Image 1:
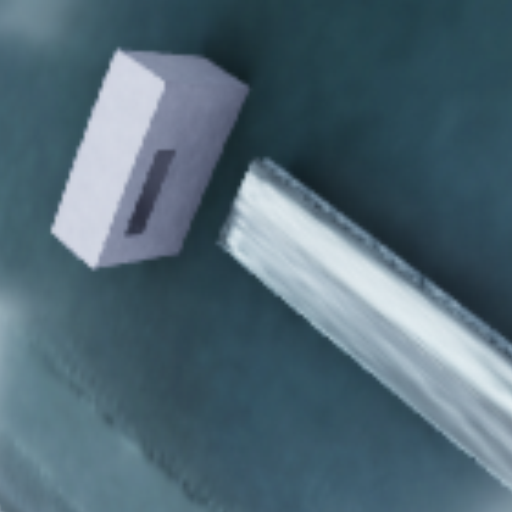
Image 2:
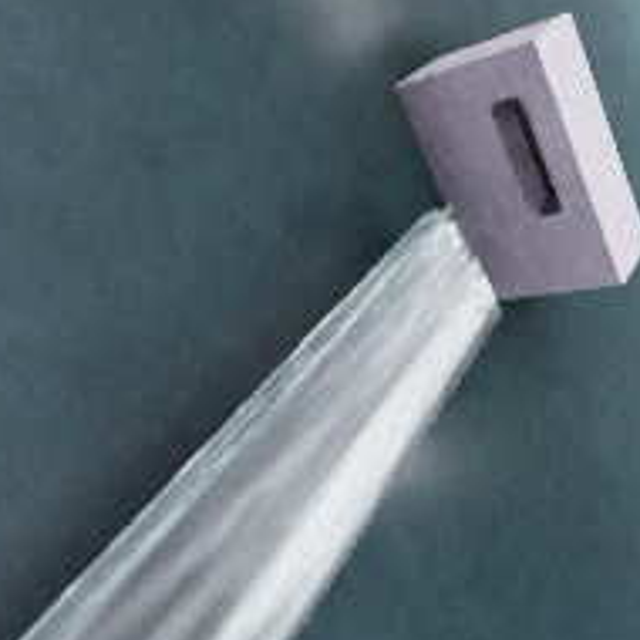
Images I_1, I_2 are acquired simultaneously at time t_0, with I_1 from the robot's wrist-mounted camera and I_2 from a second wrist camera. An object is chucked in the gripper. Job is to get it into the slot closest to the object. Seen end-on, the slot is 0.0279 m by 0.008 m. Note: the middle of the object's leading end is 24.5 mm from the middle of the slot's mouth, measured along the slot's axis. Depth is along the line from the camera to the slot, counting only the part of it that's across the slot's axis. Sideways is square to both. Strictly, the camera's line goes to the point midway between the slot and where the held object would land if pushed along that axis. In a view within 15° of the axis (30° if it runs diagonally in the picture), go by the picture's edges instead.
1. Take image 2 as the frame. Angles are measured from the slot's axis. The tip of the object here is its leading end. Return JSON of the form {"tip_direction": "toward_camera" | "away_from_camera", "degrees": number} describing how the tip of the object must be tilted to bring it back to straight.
{"tip_direction": "toward_camera", "degrees": 3.9}
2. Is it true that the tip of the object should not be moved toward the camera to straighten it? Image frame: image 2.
No
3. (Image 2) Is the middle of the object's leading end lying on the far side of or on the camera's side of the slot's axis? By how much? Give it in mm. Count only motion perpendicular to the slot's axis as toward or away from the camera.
Far side, 12.9 mm
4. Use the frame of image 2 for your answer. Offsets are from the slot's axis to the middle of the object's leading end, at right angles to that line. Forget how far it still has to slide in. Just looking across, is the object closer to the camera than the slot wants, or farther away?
farther away
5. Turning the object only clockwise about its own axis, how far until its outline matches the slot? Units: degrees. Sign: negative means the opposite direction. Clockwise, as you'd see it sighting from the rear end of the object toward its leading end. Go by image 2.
0.2
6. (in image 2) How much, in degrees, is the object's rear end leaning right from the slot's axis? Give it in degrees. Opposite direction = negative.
2.2
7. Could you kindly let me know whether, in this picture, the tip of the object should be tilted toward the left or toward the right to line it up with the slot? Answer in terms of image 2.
The tip should be tilted toward the right.
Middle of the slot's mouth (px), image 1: (149, 193)
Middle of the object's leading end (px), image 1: (242, 201)
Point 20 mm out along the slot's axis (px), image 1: (196, 230)
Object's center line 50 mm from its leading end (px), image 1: (374, 306)
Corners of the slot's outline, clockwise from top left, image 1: (157, 149), (176, 149), (143, 234), (123, 236)
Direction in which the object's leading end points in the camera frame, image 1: [-0.74, -0.60, 0.30]
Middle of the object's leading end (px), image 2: (465, 263)
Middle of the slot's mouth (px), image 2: (526, 159)
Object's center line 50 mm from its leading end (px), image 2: (349, 413)
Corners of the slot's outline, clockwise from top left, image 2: (487, 104), (519, 95), (563, 212), (532, 218)
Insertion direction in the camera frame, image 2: [0.46, -0.49, 0.74]
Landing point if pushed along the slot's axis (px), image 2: (511, 211)
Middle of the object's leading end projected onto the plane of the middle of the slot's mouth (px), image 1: (183, 157)
